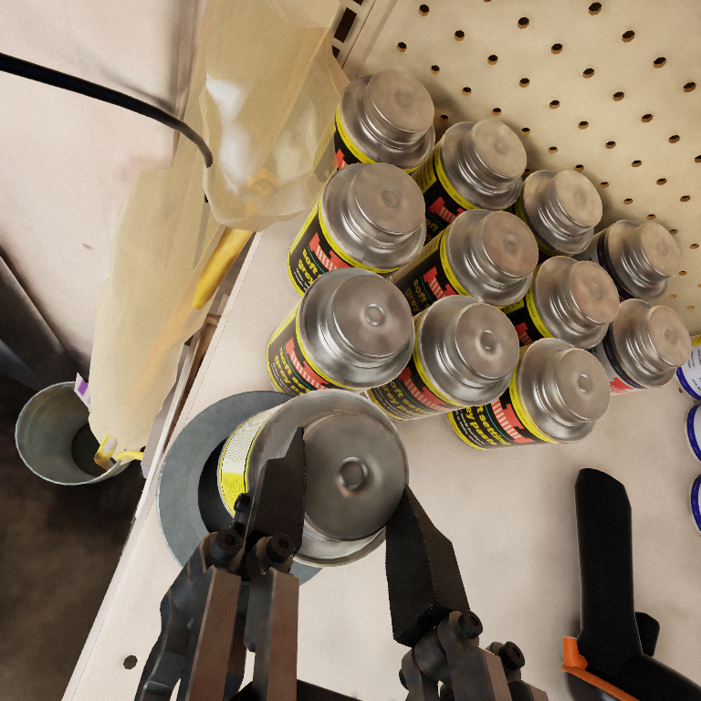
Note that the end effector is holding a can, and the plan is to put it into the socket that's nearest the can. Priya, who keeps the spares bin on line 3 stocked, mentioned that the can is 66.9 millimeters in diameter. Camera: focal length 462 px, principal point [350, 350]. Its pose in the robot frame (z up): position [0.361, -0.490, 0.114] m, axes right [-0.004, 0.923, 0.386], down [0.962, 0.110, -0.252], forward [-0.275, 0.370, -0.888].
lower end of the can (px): [280, 470]
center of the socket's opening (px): [264, 488]
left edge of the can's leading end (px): [216, 469]
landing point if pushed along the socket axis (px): [278, 470]

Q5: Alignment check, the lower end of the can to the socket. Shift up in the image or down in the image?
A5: down

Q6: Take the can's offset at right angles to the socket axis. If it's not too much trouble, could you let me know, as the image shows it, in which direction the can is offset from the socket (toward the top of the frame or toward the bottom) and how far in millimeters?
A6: Toward the top of the frame, 9.6 mm

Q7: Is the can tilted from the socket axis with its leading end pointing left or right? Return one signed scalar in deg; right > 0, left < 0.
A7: -1

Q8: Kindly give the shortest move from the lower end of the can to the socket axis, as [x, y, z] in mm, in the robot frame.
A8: [9.6, -7.3, 0.0]

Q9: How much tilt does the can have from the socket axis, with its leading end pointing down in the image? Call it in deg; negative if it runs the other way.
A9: -2

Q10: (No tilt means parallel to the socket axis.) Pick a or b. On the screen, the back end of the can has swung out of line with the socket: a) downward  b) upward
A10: a

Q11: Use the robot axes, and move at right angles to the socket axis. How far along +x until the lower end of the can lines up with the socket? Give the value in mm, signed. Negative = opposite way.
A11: 9.6

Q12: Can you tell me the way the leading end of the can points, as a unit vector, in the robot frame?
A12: [-0.04, -0.01, -1.00]

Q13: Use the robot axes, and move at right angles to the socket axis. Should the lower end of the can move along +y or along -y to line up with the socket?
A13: -y
